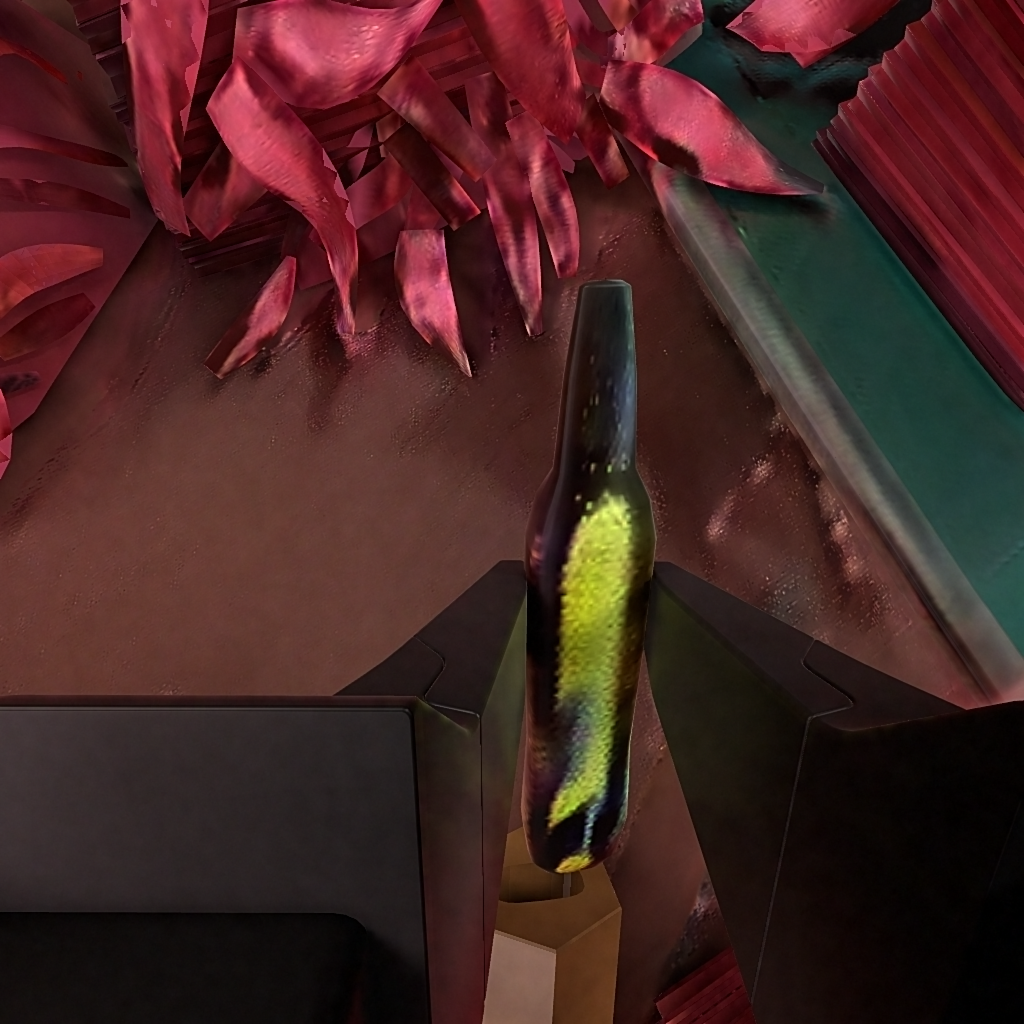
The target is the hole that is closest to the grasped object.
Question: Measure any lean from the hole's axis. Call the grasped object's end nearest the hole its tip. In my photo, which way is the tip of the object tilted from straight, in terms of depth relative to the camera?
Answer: Away from the camera
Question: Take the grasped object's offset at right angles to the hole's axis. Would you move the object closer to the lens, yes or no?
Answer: No
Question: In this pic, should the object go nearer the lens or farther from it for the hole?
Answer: Farther
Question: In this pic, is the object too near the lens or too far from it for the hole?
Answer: Too near
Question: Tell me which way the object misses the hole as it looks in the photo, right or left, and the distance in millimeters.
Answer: Right, 7 millimeters
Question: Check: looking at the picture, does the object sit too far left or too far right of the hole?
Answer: Too far right
